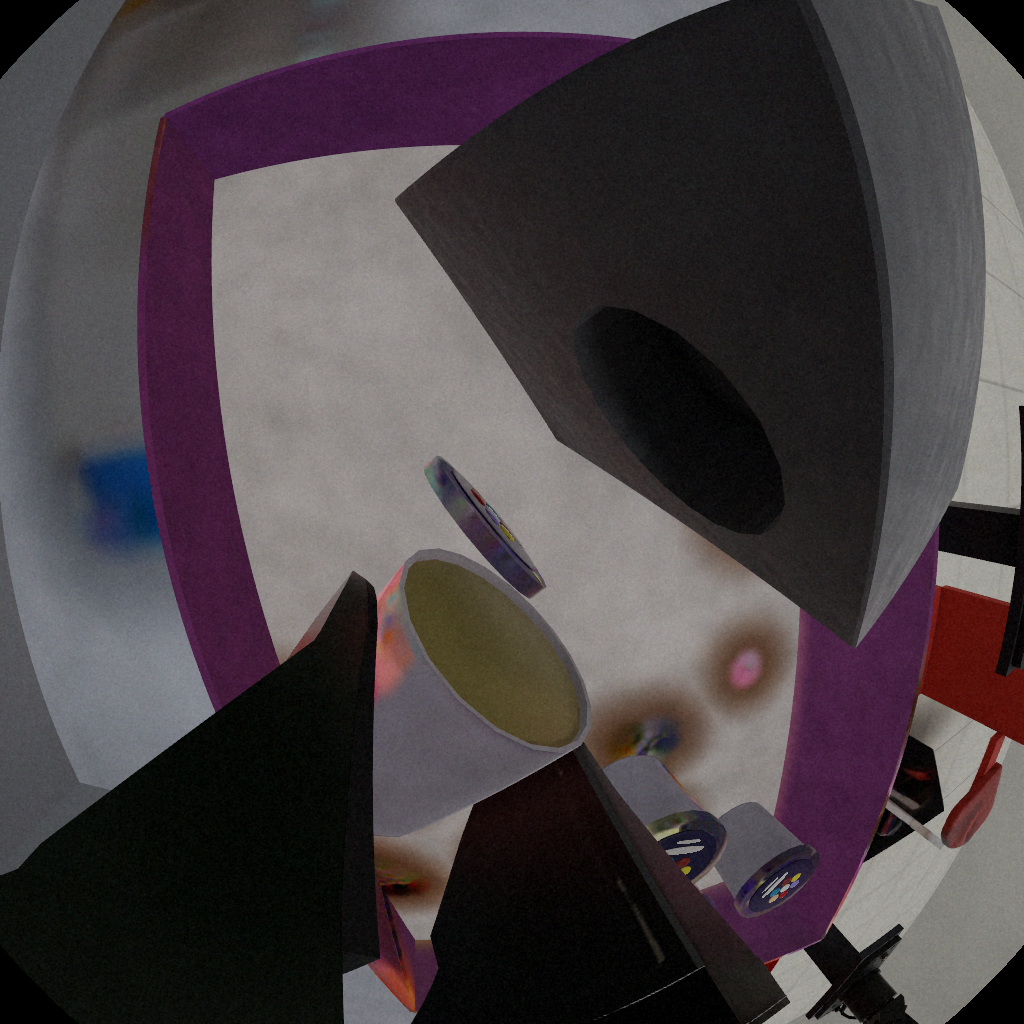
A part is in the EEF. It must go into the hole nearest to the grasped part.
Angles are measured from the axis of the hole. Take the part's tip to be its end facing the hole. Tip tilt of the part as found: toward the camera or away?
As found, the tip is tilted 17° toward the camera.

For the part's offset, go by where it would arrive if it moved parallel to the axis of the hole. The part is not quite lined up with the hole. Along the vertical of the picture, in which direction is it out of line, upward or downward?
Downward

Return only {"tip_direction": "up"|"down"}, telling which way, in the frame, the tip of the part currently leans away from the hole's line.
{"tip_direction": "up"}

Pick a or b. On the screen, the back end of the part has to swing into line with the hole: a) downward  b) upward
b

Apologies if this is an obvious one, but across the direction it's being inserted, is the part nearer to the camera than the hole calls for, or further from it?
further
